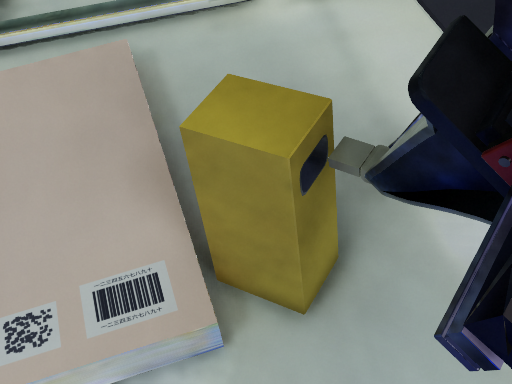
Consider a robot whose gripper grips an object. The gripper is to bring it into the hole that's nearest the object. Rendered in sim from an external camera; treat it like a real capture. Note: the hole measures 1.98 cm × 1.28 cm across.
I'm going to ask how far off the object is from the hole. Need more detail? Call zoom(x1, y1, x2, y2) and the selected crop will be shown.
zoom(260, 50, 430, 220)
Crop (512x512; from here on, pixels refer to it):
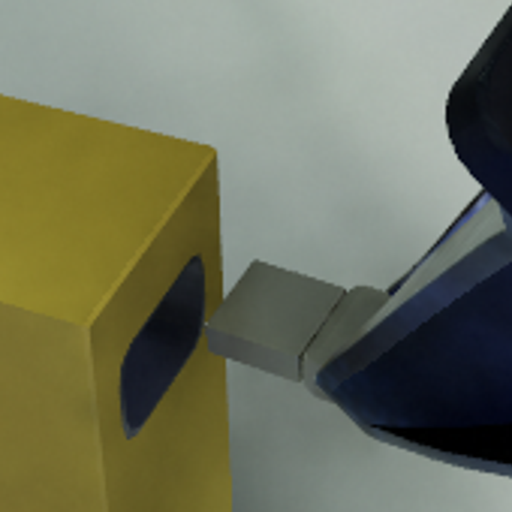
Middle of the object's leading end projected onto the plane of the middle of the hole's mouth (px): (195, 295)
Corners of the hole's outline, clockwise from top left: (199, 250), (203, 332), (128, 443), (121, 361)
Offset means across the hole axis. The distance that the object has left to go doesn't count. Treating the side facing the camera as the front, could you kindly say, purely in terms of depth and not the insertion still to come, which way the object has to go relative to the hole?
Toward the front
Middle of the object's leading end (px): (230, 304)
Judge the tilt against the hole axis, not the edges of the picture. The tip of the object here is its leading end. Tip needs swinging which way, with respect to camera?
Toward the camera.
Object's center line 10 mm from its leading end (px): (308, 330)
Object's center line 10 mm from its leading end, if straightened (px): (311, 327)
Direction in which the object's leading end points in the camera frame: [-0.83, -0.32, 0.46]
